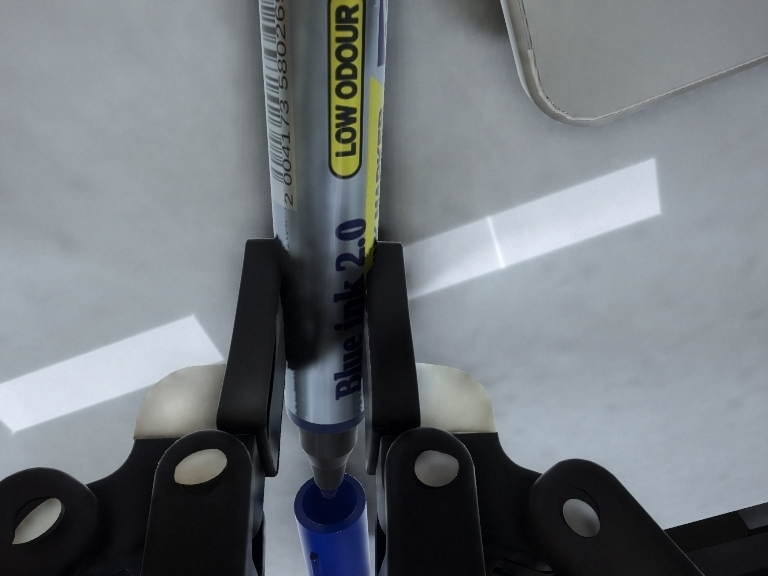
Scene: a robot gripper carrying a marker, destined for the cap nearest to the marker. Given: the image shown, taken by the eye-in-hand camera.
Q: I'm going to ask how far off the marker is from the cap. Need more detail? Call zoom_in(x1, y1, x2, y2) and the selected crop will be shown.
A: zoom_in(250, 410, 380, 540)
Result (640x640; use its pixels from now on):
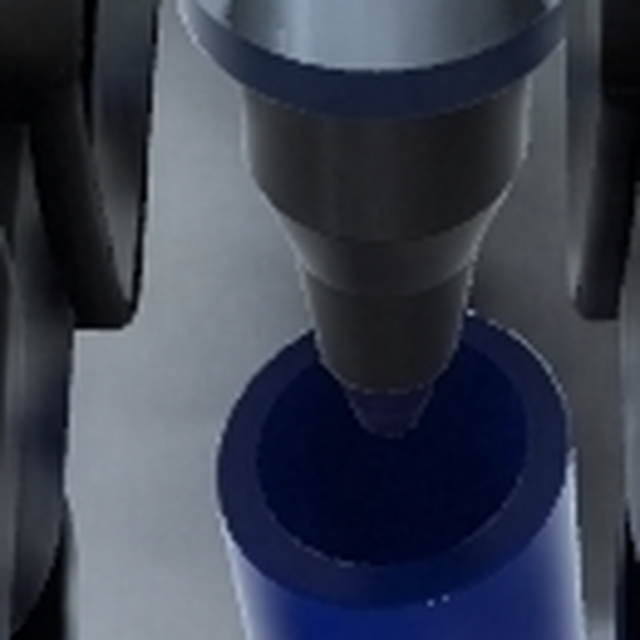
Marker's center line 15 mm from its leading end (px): [387, 221]
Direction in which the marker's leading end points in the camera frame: [-0.05, 0.85, 0.53]
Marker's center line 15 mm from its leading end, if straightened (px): [360, 224]
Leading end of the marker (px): [389, 428]
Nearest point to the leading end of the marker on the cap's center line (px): [391, 431]
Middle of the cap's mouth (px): [392, 444]
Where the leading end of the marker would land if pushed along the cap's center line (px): [390, 441]
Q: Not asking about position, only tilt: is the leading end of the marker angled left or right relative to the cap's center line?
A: Left
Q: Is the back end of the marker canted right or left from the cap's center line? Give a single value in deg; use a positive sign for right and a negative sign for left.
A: 5
